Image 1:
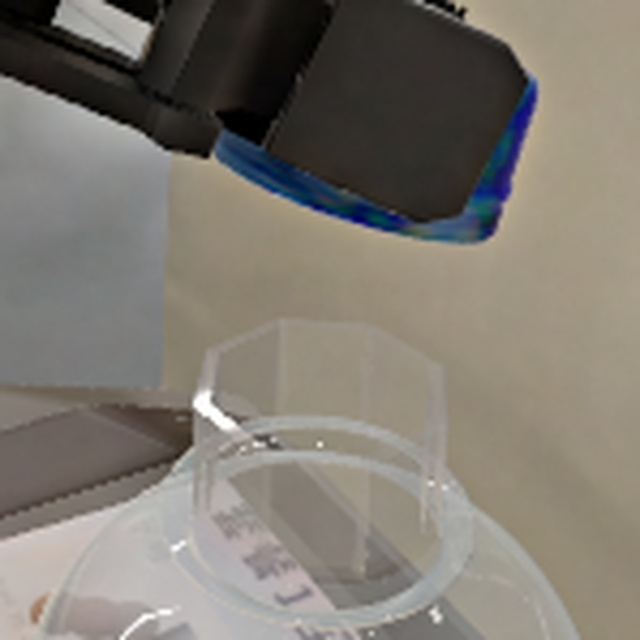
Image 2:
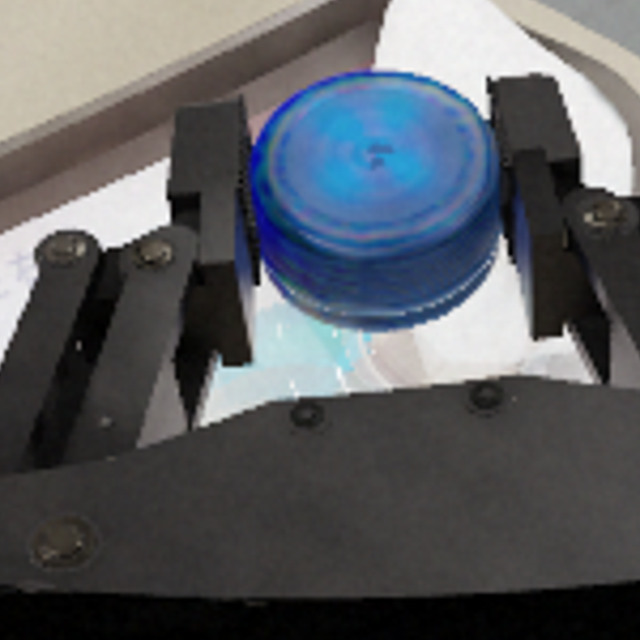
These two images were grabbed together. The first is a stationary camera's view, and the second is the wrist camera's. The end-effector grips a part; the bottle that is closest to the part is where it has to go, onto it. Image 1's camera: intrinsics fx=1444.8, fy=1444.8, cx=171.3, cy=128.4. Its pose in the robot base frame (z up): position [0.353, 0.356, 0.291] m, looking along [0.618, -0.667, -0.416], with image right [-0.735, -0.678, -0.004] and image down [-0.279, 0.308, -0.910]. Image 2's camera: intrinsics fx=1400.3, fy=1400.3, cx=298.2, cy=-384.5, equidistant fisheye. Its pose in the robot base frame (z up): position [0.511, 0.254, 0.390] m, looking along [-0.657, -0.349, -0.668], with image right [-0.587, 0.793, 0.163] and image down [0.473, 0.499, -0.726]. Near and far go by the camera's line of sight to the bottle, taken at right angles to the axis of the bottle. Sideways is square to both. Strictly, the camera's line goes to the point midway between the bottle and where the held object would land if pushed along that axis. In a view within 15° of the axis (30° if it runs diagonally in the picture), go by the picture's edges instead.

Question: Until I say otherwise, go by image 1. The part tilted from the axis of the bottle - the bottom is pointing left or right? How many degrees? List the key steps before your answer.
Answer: Bottom at (350,188)
10 mm back along its center line: (378,98)
If it were straight, that would be at (354,101)
The difference has a component of 23.9 px right
At about 9.73 px/mm, that's 23.9 / 9.73 = 2.5 mm
Its tail end leans asin(2.5 / 10) = 14° that way, so its bottom points left
Final answer: left, 14°
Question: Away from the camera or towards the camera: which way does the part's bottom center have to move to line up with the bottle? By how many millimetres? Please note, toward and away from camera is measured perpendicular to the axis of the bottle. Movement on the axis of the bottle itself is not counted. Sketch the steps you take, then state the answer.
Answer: Image 1: bottom at (350,188), bottle at (322,386)
Image 2: bottom at (379,235), bottle at (477,289)
Let g be the gap along the axis, d the offset away from image 1's camera, and s the offset to the right in image 1
s ≈ 1.8 mm
In image 1 it looks 20.8 mm out along the axis: 0.82 g + 0.57 d = 20.8
In image 2 it looks -2.1 mm out along the axis: 0.43 g - 0.56 d + 0.71 s = -2.1
Solving: g = 13.8 mm, d = 16.6 mm
Final answer: towards, 16.6 mm
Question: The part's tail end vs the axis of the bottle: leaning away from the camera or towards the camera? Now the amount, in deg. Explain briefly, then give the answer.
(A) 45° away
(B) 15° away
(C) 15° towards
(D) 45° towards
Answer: If it were straight, the part would be seen about 63° from end-on
It's seen about 78° from end-on
Its tail end leans 78 - 63 = 15° away from the camera, so its bottom points towards the camera
Final answer: B
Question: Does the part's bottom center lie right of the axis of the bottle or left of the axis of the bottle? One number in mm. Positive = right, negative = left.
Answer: 1.8
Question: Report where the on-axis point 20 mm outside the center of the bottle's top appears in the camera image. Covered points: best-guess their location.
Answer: (330,208)
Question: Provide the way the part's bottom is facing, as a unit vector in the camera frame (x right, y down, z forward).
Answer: [-0.27, 0.94, 0.20]
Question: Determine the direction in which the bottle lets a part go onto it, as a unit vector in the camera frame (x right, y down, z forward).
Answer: [0.00, 0.91, 0.42]
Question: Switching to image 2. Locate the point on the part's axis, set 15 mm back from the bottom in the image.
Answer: (374,164)
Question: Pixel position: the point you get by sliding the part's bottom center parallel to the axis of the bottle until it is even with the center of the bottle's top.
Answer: (358,271)
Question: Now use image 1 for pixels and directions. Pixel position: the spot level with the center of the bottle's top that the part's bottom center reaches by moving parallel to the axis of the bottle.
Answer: (344,299)
